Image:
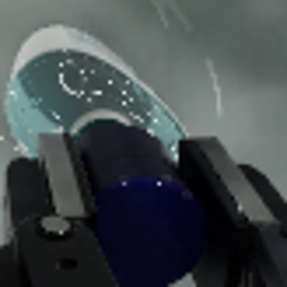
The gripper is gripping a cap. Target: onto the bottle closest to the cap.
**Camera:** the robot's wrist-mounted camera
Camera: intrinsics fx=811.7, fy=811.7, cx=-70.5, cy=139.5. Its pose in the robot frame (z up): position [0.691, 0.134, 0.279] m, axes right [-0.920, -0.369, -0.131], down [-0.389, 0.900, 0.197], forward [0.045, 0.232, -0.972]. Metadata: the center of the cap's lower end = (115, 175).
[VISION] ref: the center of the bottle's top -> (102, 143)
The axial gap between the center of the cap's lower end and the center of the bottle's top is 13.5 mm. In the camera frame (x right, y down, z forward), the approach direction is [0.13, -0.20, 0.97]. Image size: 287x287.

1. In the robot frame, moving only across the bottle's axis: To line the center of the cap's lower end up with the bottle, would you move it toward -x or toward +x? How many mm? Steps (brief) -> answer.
Move to the right ≈ -1.7 mm, along [-0.93, -0.37, 0.00]
Move toward the bottom of the picture ≈ -4.1 mm, along [-0.37, 0.93, 0.00]
x: -1.7 × -0.93 + -4.1 × -0.37 = 3.1 mm
Answer: +x, 3.1 mm
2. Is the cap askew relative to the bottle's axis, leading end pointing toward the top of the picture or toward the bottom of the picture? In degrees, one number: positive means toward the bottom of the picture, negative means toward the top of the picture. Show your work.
Leading end at (115, 175)
20 mm back along its center line: (133, 222)
If it were straight, that would be at (124, 200)
The difference has a component of 21.8 px toward the bottom of the picture
At about 5.14 px/mm, that's 21.8 / 5.14 = 4.2 mm
Its back end leans asin(4.2 / 20) = 12° that way, so its leading end points toward the top of the picture
Answer: -12
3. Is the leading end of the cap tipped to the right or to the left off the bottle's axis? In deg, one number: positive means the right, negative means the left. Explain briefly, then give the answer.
Leading end at (115, 175)
20 mm back along its center line: (133, 222)
If it were straight, that would be at (124, 200)
The difference has a component of 10.7 px to the right
At about 5.46 px/mm, that's 10.7 / 5.46 = 2.0 mm
Its back end leans asin(2.0 / 20) = 6° that way, so its leading end points to the left
Answer: -6
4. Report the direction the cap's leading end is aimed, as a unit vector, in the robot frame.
[0.17, -0.16, -0.97]
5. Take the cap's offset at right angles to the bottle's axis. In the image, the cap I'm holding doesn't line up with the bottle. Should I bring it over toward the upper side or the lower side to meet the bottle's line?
upper
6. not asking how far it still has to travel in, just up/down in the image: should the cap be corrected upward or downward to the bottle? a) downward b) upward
b
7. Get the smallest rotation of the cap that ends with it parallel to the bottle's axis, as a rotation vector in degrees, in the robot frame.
[9, 10, 0]
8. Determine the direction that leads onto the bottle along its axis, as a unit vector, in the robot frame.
[0.00, 0.00, -1.00]
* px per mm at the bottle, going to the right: 4.5
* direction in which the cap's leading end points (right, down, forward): [0.03, -0.40, 0.92]
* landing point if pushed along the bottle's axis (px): (109, 161)
